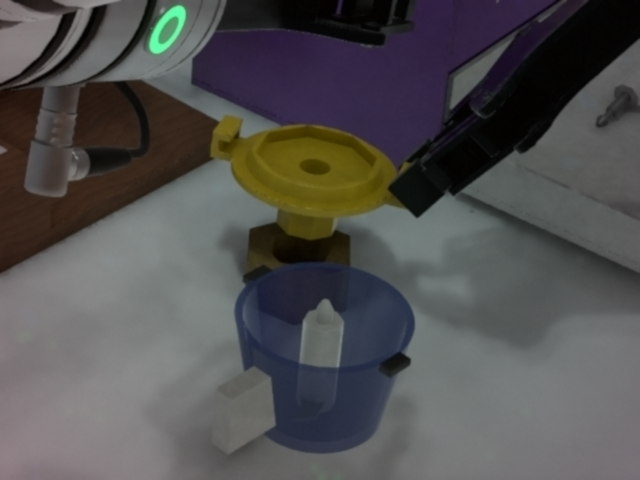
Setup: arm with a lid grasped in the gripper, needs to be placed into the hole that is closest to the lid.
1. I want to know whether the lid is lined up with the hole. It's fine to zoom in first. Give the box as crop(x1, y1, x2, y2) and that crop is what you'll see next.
crop(180, 110, 380, 310)
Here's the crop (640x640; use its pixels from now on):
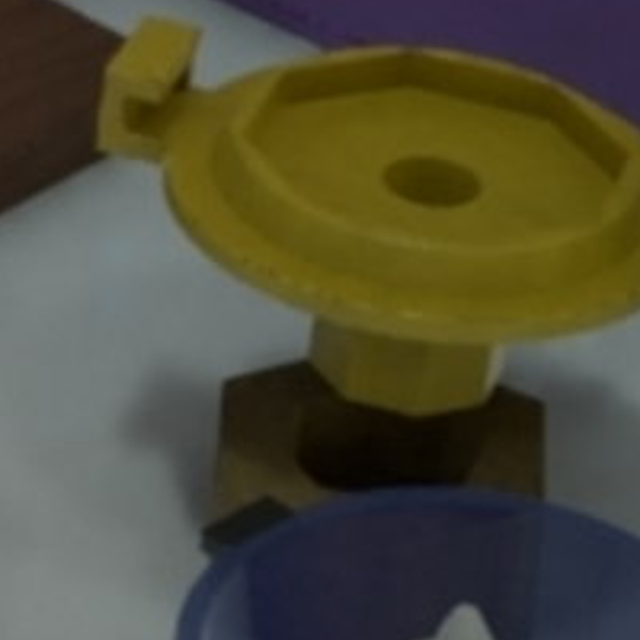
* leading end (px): (404, 365)
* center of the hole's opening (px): (382, 442)
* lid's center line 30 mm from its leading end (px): (434, 165)
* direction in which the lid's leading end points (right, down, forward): [-0.13, 0.85, 0.51]
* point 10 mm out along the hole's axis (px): (388, 378)
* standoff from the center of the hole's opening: 3 mm
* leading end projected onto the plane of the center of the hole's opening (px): (403, 383)
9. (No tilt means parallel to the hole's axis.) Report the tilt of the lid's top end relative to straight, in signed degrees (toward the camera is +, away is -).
-4°
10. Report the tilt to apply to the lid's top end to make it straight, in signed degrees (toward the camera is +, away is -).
+4°
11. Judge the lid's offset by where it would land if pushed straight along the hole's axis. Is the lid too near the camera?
No
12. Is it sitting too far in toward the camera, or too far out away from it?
Too far out away from it
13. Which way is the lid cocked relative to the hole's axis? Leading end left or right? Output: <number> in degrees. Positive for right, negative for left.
-3
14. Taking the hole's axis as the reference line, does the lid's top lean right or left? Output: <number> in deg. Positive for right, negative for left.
3
